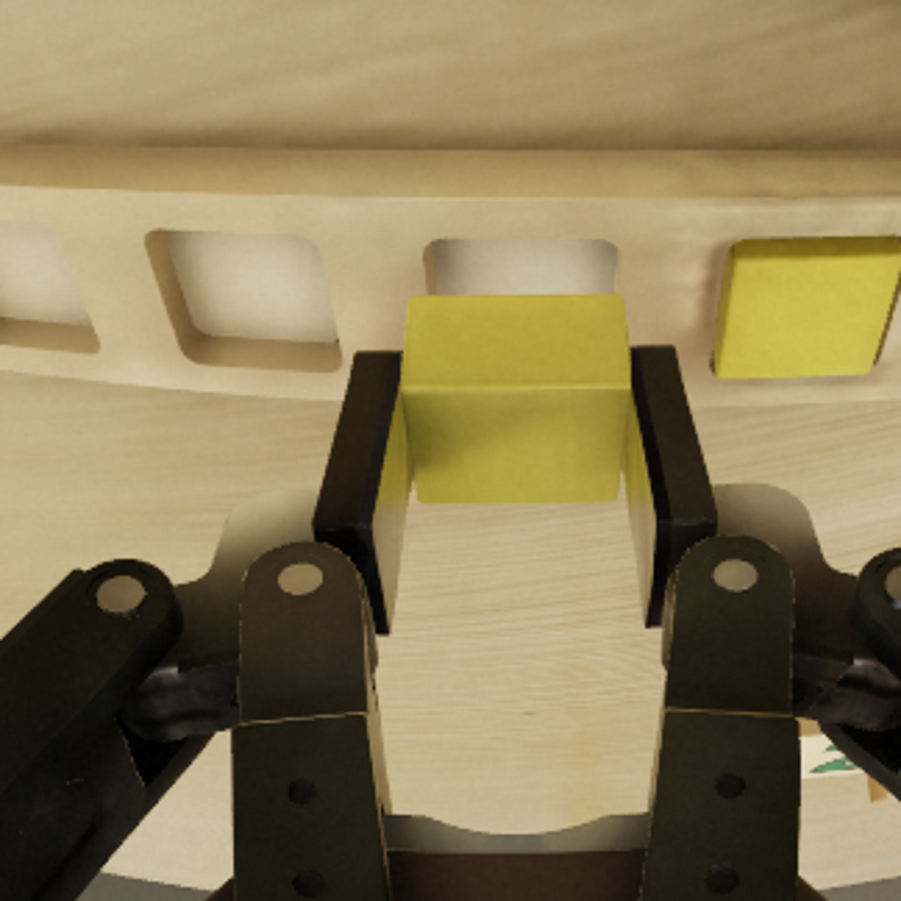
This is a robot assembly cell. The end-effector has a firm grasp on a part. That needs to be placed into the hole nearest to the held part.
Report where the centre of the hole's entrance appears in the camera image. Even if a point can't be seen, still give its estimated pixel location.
(523, 314)
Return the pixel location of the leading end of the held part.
(516, 357)
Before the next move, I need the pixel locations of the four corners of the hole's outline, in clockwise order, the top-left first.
(420, 238), (621, 239), (613, 381), (437, 378)
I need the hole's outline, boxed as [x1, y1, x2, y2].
[420, 238, 621, 381]
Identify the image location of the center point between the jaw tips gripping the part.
(516, 389)
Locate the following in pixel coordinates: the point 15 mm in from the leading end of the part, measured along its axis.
(517, 439)
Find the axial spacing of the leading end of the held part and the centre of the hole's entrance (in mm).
23.2 mm
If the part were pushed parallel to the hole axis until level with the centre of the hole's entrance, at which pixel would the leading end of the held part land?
(523, 255)
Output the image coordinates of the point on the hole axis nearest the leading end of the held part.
(516, 416)
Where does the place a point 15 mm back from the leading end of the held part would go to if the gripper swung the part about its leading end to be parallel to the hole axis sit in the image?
(511, 435)
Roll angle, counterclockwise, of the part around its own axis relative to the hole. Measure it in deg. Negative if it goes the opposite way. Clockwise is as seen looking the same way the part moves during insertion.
-1.5
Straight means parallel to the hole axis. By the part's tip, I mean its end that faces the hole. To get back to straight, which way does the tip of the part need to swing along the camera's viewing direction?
Away from the camera
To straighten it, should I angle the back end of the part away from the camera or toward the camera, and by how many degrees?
Toward the camera, 3.2 degrees
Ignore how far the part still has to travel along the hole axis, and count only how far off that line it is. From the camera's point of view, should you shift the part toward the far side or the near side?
The far side
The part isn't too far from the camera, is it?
No, it isn't.
